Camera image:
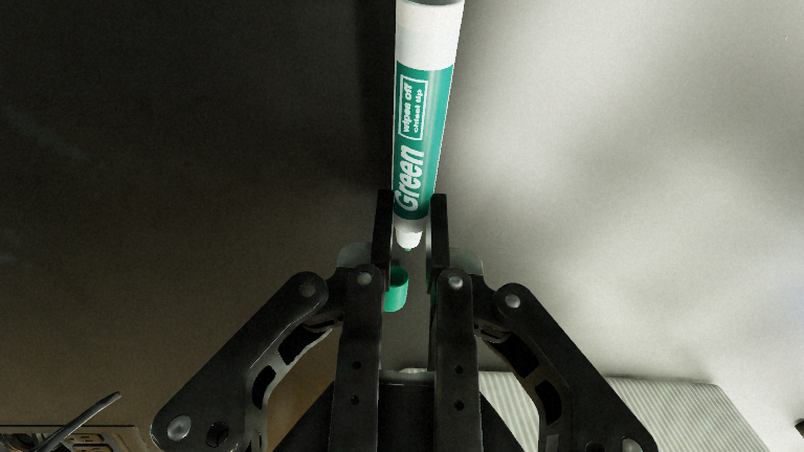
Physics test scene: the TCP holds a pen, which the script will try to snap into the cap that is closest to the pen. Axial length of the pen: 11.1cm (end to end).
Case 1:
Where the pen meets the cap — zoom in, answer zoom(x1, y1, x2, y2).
zoom(340, 160, 490, 310)
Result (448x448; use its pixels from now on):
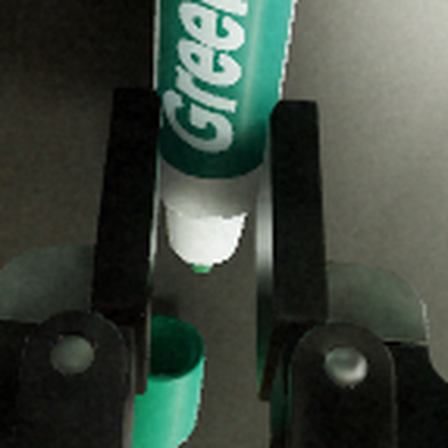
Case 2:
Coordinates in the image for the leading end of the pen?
(200, 266)
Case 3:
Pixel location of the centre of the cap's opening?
(160, 346)
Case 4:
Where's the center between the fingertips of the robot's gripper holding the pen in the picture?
(211, 136)
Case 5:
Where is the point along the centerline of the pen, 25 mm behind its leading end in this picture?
(210, 161)
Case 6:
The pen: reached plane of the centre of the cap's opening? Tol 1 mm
no
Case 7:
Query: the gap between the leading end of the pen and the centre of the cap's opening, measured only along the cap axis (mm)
27 mm
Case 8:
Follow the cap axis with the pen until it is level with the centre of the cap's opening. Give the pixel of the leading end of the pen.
(190, 363)
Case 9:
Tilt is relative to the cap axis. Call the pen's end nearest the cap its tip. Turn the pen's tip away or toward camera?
toward
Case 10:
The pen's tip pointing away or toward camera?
away
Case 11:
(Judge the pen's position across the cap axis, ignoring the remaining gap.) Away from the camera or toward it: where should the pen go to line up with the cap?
Away from it
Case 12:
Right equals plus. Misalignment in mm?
6 mm
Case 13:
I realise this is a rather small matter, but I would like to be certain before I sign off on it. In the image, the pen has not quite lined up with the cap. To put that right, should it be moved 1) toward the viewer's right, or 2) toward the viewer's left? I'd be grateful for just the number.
2
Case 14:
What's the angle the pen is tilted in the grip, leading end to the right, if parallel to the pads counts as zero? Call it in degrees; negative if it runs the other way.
0
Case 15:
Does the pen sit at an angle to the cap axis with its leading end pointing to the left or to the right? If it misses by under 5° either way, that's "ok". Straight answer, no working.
ok
